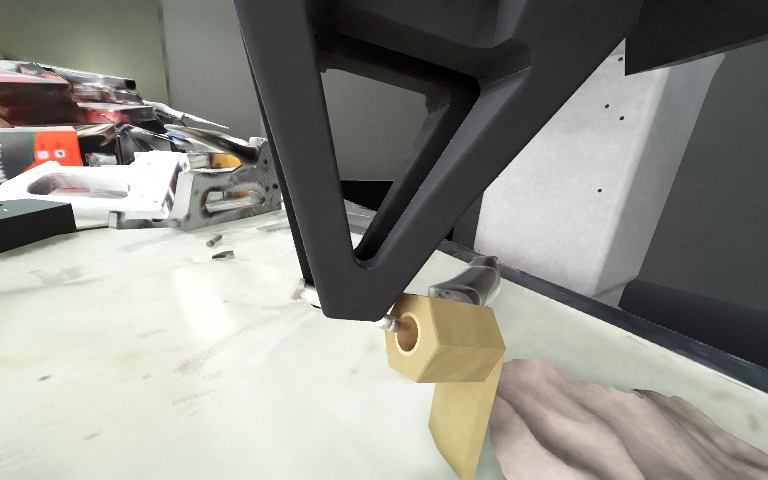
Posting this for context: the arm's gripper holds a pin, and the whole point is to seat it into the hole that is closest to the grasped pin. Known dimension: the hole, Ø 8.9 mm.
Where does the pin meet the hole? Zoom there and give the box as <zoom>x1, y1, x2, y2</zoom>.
<zoom>290, 230, 460, 400</zoom>
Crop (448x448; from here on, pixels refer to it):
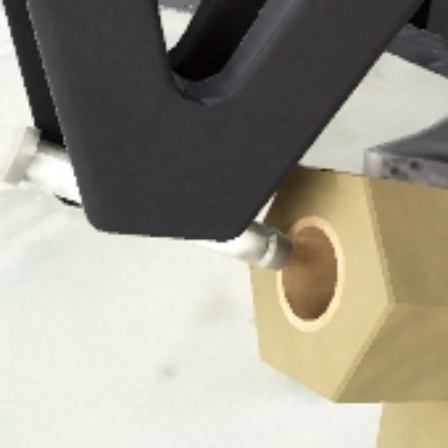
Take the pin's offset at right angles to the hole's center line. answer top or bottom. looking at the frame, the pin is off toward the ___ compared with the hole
top
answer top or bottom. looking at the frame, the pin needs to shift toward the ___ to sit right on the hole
bottom
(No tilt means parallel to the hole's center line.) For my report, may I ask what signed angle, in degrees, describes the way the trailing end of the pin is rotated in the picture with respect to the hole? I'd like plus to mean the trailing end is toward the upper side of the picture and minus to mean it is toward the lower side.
+13°
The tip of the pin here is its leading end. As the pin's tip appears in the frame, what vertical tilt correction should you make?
Tip tilted up
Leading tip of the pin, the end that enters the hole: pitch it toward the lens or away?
Away
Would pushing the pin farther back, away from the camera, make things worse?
Yes
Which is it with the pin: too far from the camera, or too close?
Too far from the camera, 3.4 mm.
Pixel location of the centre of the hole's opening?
(308, 272)
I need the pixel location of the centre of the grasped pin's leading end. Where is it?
(283, 253)
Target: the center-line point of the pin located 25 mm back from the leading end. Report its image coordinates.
(53, 168)
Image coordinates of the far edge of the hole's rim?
(281, 269)
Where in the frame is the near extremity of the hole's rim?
(338, 275)
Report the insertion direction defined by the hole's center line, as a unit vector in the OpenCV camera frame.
[0.83, 0.23, 0.50]
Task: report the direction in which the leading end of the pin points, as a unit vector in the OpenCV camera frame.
[0.87, 0.41, 0.30]
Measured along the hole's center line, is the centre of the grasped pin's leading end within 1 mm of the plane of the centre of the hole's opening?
Yes
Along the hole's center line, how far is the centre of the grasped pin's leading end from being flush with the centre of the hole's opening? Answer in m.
0.0008 m
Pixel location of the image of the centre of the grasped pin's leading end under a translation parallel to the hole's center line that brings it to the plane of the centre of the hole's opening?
(289, 254)
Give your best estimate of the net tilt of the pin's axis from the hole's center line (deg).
16°
